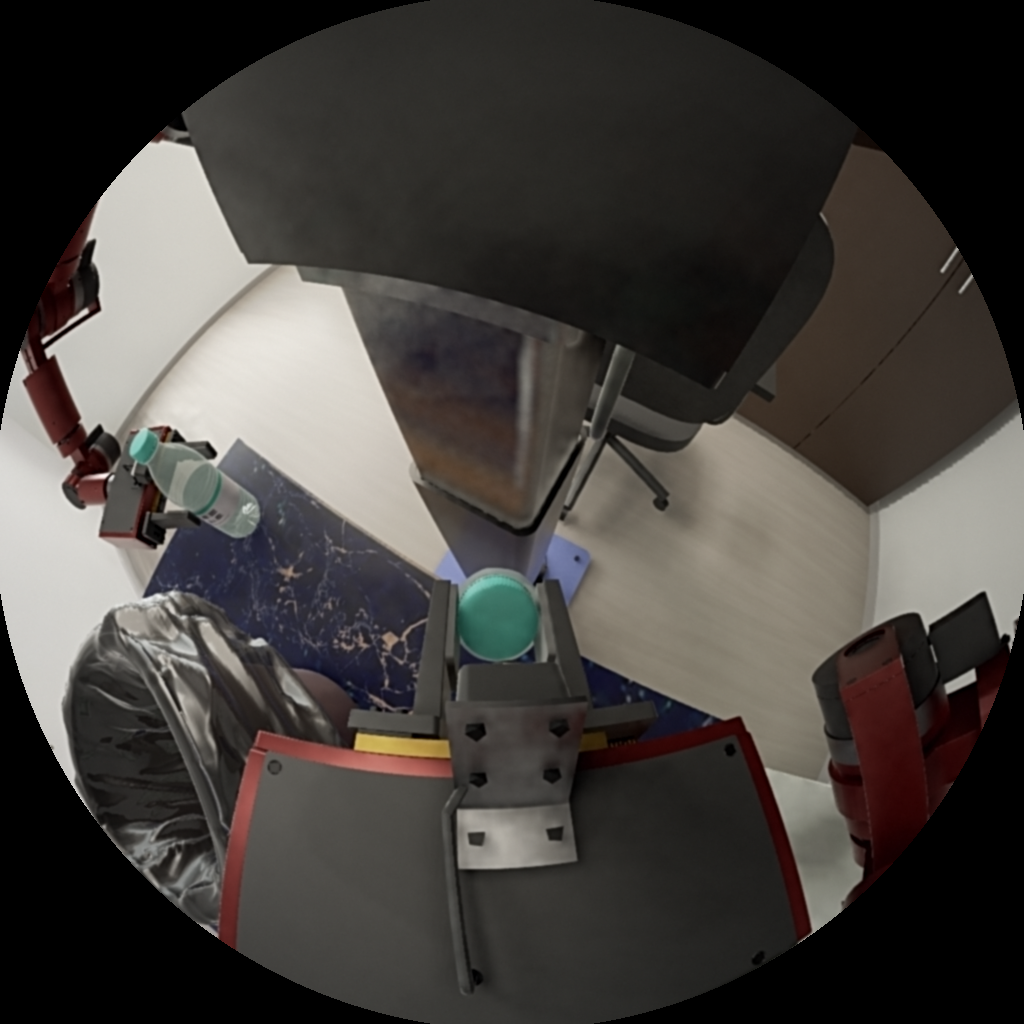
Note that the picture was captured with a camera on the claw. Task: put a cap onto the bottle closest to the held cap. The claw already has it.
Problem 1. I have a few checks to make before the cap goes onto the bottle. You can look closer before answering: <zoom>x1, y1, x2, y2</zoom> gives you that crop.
<zoom>420, 560, 560, 700</zoom>
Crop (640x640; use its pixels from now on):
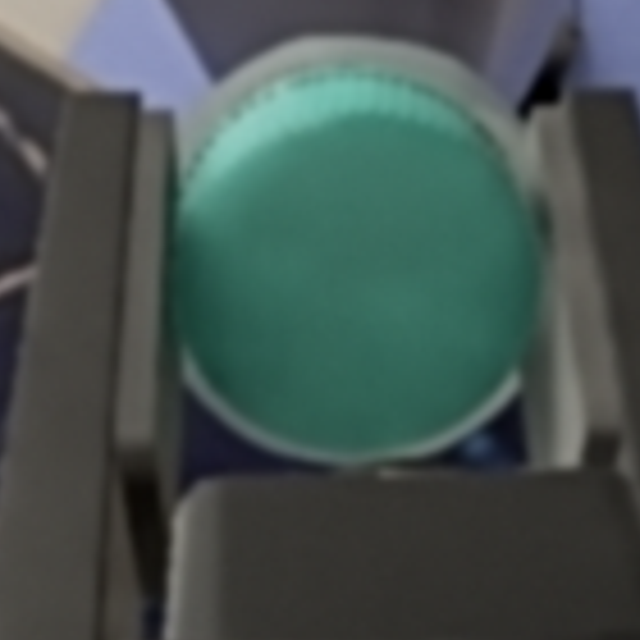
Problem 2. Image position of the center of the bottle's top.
(335, 199)
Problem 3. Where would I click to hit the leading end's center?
(350, 239)
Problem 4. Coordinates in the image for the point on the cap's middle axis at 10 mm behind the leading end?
(354, 269)
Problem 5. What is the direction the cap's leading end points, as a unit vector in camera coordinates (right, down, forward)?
[-0.09, 0.01, 1.00]
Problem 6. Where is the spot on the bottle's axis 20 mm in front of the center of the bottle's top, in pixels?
(326, 174)
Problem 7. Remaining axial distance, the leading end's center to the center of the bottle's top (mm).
Can't tell exactly when looking along the axis: probably 19 to 39 mm. A side view would settle it.
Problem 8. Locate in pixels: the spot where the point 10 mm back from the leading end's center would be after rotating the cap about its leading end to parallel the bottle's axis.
(346, 228)
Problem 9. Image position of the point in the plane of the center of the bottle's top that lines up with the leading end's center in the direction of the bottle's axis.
(359, 265)
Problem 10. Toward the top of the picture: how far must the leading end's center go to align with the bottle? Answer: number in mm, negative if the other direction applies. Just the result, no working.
7
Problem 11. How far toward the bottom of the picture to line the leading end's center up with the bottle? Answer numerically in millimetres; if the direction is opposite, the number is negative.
-7
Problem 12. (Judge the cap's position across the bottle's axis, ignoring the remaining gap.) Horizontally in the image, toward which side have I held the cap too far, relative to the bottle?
The right.
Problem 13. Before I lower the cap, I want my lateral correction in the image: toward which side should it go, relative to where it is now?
The left.
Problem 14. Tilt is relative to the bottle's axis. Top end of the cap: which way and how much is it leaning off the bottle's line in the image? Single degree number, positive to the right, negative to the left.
5°
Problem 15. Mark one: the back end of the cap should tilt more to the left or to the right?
left
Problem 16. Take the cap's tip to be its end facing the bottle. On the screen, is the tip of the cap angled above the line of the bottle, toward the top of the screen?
Yes
